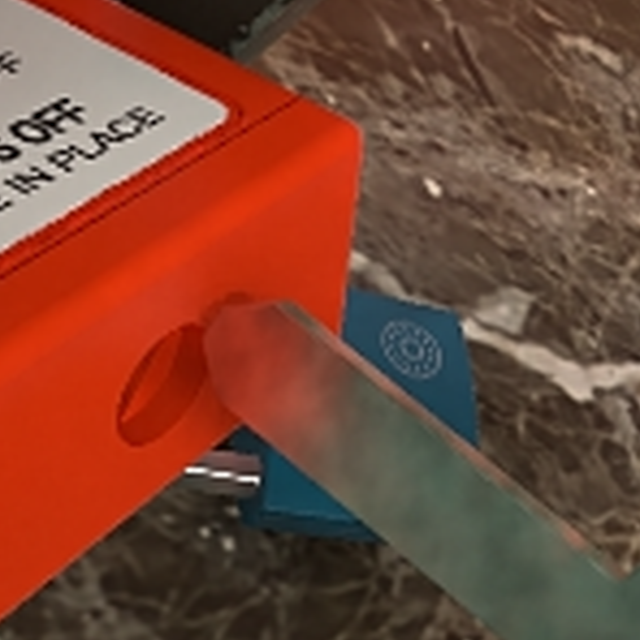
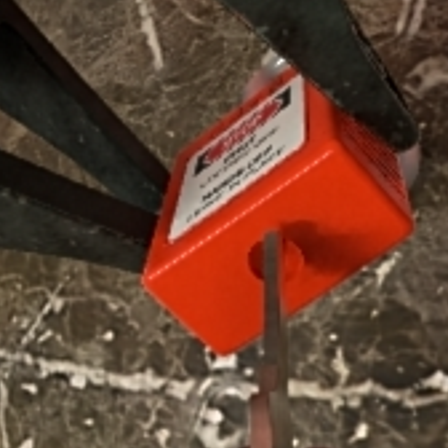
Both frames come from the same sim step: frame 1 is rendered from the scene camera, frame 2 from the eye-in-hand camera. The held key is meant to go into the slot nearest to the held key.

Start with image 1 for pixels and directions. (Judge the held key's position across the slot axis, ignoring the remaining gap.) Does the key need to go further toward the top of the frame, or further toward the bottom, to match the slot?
Further toward the bottom
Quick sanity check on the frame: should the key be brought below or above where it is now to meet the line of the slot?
Below
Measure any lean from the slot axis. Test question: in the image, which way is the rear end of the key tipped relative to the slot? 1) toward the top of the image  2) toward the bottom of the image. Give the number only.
2
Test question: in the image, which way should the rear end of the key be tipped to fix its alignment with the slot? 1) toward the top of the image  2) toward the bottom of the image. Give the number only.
1
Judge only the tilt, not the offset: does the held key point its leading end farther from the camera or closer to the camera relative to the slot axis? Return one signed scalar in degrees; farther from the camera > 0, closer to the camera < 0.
-3
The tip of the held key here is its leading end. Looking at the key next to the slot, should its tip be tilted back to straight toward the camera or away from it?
Its tip should be tilted back away from the camera.
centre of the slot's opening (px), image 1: (165, 385)
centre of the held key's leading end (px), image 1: (219, 320)
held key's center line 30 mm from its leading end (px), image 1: (606, 638)
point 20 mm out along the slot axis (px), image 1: (441, 545)
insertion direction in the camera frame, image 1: [-0.86, -0.46, 0.23]
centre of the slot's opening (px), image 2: (275, 260)
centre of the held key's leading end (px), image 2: (274, 236)
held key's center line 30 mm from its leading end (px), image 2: (276, 398)
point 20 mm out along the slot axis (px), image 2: (272, 343)
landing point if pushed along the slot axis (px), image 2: (274, 232)
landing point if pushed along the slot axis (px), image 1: (202, 311)
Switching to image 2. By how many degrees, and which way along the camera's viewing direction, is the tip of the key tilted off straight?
10° toward the camera
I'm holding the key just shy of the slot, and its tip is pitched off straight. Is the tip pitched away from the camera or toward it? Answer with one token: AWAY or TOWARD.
TOWARD
